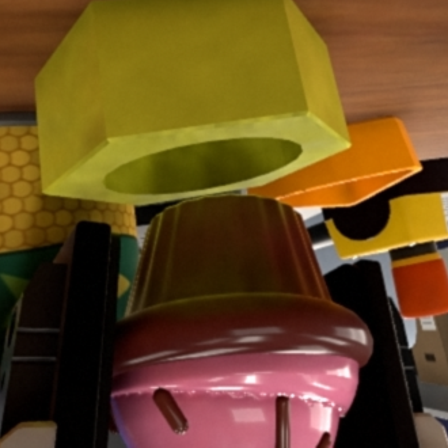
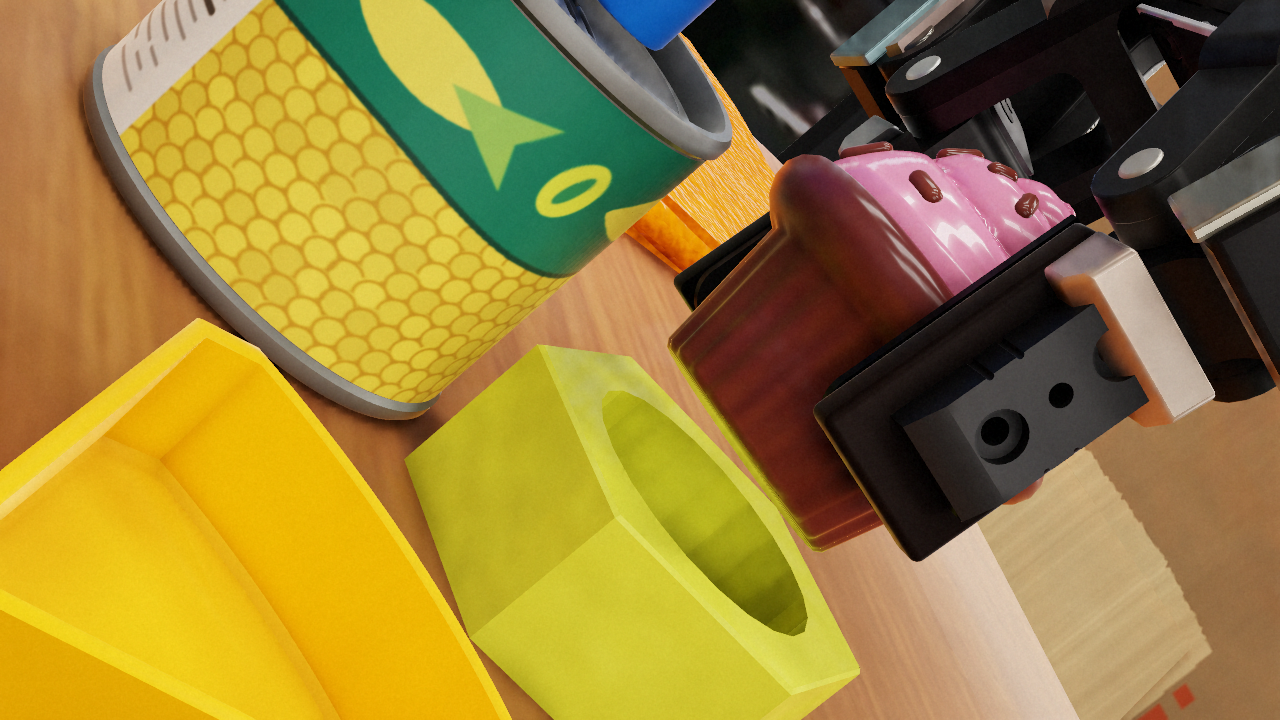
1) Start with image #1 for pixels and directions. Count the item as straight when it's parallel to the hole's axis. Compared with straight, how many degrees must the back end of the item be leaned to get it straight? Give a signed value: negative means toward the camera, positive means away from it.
+16°
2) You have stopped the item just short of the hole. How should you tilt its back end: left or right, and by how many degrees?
Right, 7°
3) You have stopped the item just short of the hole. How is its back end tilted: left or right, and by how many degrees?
Left, 7°
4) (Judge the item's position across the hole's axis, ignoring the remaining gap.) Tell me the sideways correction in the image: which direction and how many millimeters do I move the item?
Left, 2.3 mm
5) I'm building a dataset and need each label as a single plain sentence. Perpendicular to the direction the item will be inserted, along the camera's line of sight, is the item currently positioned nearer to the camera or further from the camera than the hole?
It is positioned further from the camera.
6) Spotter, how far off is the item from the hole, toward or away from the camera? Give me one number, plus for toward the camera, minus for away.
-8.9 mm
